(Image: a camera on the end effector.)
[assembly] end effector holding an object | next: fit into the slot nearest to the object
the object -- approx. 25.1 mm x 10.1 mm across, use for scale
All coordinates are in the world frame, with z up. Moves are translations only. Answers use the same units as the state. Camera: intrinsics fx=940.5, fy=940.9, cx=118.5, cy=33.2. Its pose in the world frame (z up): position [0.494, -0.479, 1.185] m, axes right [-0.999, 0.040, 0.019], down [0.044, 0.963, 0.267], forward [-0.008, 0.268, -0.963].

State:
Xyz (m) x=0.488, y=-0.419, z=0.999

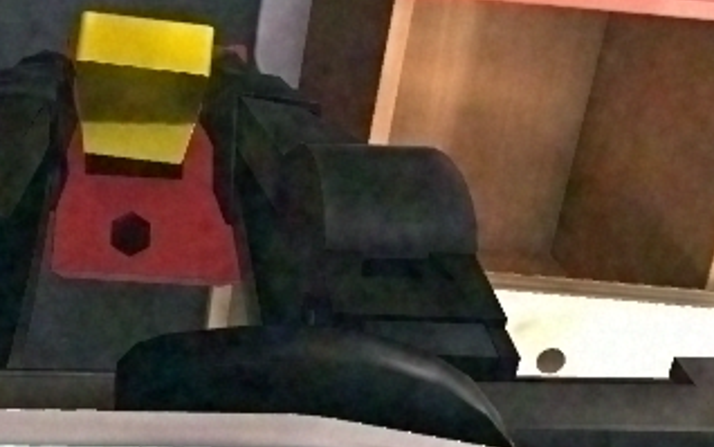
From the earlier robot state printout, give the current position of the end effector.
x=0.488, y=-0.419, z=0.999

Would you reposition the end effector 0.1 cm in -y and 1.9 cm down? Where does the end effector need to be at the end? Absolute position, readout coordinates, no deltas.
x=0.488, y=-0.420, z=0.980
